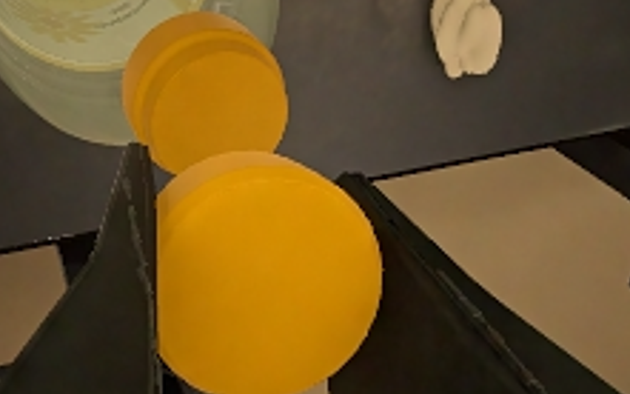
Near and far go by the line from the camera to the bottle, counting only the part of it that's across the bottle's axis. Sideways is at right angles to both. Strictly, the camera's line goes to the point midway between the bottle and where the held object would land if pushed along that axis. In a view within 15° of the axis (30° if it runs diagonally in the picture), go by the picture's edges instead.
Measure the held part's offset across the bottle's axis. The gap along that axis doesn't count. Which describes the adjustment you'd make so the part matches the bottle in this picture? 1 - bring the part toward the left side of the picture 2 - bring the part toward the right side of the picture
2

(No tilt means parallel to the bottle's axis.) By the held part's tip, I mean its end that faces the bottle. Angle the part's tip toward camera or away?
toward
